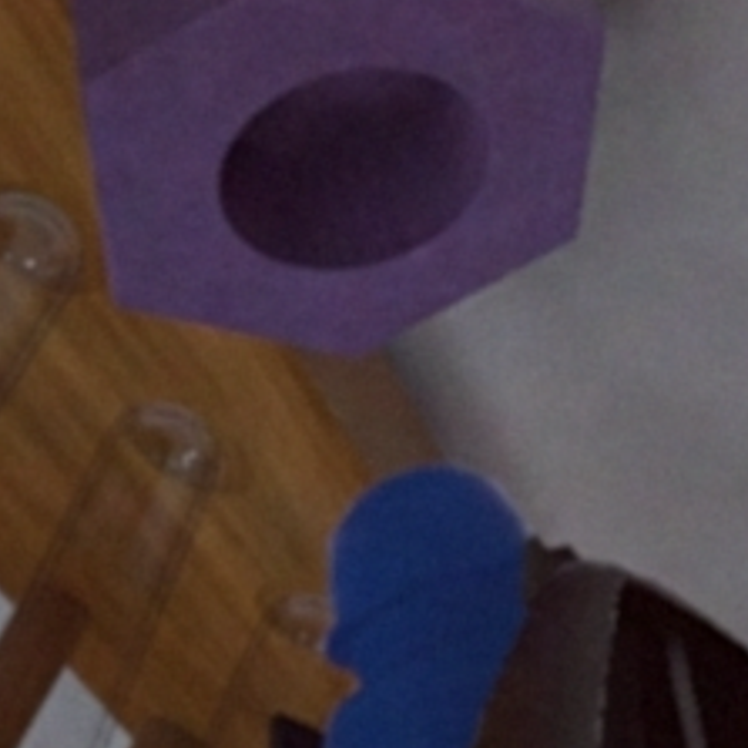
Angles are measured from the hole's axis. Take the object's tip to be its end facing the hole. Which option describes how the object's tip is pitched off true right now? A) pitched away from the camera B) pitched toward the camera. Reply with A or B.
B
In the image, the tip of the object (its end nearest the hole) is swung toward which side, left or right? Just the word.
left
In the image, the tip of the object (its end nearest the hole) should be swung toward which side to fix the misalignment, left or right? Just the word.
right
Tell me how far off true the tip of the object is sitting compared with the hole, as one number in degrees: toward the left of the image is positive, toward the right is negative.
3°
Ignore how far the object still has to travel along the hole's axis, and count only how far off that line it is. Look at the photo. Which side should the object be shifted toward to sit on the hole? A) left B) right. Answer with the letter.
B
